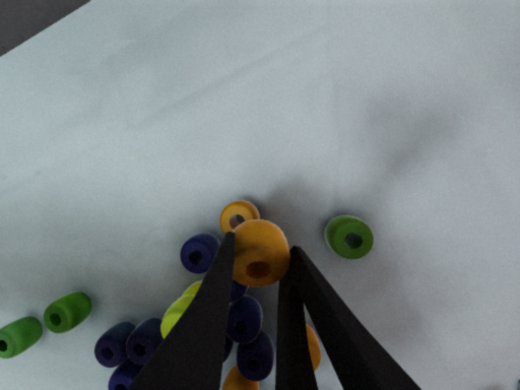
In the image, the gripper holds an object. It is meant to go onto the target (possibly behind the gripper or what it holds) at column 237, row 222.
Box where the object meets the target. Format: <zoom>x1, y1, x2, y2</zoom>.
<zoom>190, 140, 350, 300</zoom>
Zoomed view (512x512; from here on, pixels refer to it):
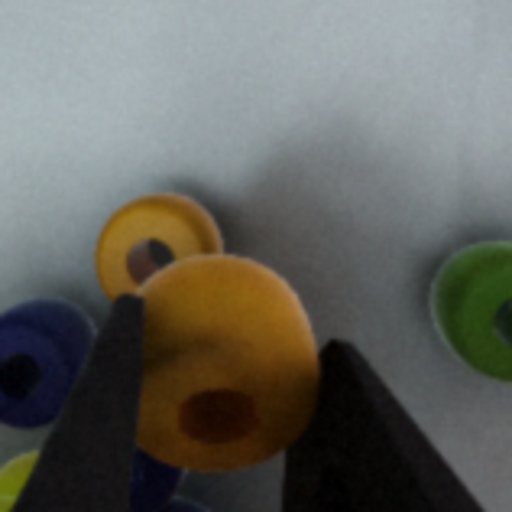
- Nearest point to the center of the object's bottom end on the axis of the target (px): (107, 301)
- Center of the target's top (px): (150, 263)
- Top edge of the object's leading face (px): (214, 248)
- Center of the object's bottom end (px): (213, 314)

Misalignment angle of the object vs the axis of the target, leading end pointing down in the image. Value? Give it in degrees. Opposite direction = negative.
-26
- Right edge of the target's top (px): (209, 264)

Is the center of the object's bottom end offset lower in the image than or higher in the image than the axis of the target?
Lower

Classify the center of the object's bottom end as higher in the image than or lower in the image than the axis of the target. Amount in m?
0.002 m lower
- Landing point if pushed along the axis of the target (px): (231, 272)
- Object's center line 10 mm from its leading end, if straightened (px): (204, 336)

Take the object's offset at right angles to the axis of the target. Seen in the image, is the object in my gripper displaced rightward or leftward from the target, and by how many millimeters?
Rightward, 17 mm
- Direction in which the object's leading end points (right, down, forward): [-0.05, -0.49, 0.87]

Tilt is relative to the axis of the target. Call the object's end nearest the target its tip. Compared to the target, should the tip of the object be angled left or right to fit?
Right.

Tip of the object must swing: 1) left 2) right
2
